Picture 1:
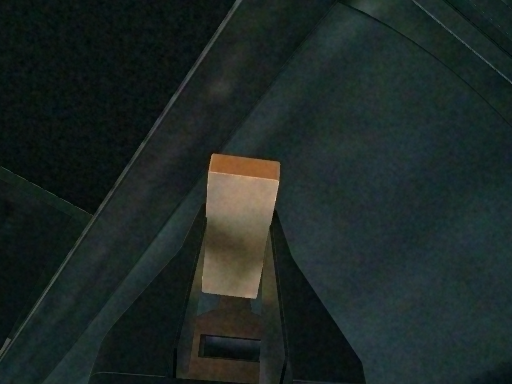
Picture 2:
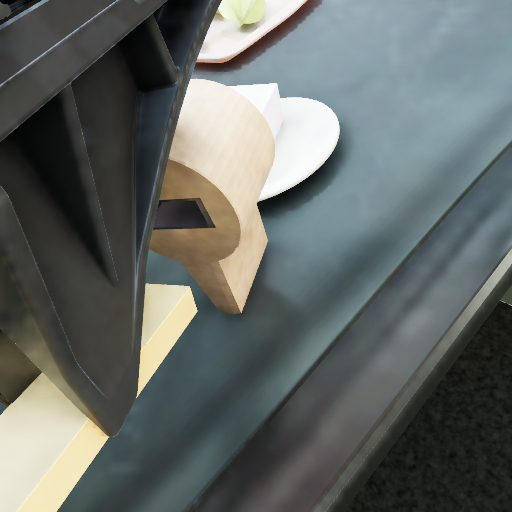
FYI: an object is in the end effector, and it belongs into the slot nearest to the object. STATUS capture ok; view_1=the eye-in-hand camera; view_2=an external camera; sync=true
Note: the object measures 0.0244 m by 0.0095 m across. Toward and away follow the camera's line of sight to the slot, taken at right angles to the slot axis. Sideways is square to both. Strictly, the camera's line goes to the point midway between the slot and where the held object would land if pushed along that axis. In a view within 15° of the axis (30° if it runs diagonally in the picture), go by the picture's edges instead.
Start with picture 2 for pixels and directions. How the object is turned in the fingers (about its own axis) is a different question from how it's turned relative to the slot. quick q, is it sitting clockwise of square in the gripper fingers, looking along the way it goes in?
yes

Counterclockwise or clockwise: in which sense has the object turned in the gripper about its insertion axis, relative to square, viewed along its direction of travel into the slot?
Clockwise

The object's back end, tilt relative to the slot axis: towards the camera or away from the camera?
towards

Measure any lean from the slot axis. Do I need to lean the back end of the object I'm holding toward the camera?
No.

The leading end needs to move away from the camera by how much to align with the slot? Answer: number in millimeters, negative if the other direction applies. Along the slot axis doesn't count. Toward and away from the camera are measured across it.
-4

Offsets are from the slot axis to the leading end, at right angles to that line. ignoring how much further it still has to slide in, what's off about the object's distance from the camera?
it's too far

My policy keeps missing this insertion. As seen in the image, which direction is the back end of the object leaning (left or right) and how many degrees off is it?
Left, 10 degrees

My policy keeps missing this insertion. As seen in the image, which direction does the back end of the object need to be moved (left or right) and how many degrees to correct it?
Right, 10 degrees

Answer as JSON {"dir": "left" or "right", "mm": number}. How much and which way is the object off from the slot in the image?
{"dir": "right", "mm": 11}

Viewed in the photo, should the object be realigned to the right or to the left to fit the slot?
Left

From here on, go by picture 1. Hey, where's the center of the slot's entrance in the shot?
(233, 348)

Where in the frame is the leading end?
(230, 286)

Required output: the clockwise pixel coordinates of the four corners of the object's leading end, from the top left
(204, 274), (257, 281), (256, 299), (201, 292)

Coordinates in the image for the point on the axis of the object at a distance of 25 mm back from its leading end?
(234, 253)

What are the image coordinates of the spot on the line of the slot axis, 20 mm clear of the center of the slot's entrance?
(238, 316)

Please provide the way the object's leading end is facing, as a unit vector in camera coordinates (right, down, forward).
[-0.10, 0.68, 0.72]

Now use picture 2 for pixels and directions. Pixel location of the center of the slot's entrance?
(169, 214)

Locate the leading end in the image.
(162, 295)

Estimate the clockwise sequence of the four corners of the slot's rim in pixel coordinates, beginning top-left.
(130, 204), (195, 200), (209, 225), (146, 227)

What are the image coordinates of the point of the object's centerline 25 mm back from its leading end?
(118, 348)

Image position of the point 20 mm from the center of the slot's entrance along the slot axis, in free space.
(145, 257)

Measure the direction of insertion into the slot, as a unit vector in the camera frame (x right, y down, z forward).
[0.28, -0.75, 0.60]

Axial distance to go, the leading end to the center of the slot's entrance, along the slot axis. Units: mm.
28 mm

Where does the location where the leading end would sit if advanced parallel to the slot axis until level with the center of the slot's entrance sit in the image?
(193, 234)

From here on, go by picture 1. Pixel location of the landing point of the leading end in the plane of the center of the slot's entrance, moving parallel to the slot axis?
(224, 331)

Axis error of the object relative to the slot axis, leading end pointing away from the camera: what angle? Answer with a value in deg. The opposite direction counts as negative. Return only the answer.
16

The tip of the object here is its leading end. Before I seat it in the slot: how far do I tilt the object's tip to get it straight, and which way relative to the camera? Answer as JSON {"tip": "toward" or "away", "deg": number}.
{"tip": "toward", "deg": 16}

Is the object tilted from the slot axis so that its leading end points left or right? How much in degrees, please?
0 degrees

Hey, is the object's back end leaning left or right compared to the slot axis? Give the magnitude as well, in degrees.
0 degrees
